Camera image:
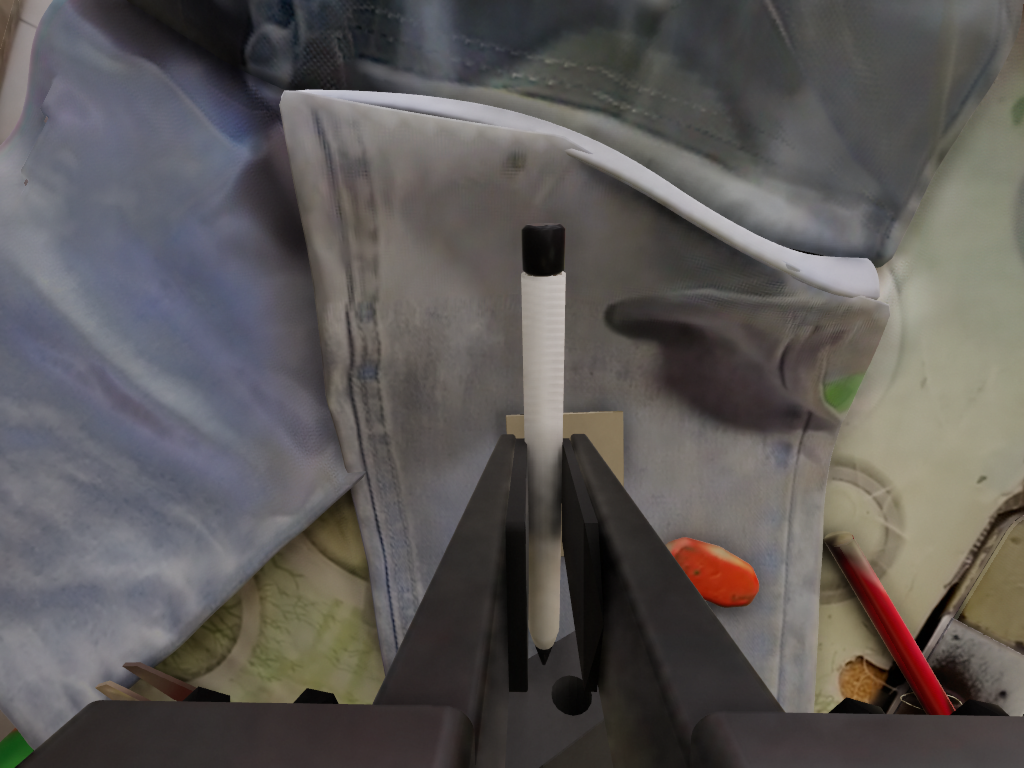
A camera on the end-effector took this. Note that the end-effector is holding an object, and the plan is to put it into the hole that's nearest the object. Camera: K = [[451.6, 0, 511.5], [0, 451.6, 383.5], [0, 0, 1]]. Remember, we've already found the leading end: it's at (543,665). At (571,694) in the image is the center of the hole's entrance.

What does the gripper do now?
Swing the object's tail end 3° away from the viewer, pivoting on its leading end. Shift the object 8.9 mm to the right and 6.2 mm toward the viewer. Then slide it straight in.
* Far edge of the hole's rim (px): (571,675)
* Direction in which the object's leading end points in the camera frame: [0.03, 0.92, 0.39]
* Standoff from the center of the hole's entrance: 3.9 mm
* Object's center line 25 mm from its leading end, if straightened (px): (543,606)
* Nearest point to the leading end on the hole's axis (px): (571,686)
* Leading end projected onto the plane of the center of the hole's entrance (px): (543,673)
